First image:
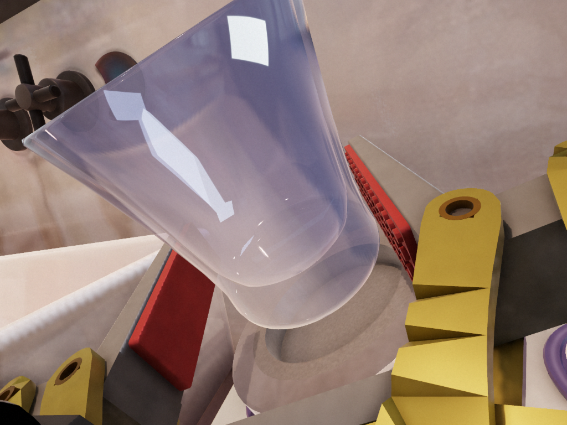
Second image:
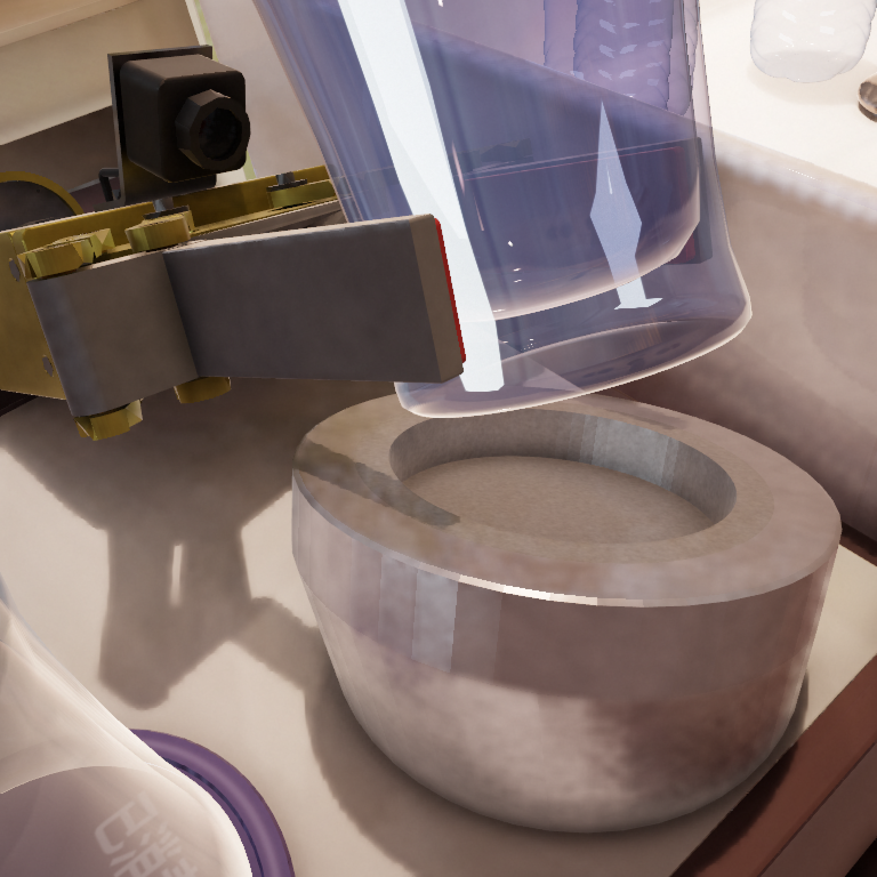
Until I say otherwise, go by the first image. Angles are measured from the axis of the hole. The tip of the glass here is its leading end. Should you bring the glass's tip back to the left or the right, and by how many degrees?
The right, 2°
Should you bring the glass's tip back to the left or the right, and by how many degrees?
The right, 2°
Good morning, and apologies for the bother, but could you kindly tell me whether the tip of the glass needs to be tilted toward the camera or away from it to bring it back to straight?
Toward
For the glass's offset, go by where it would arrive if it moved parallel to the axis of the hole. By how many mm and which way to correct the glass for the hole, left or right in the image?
1 mm left
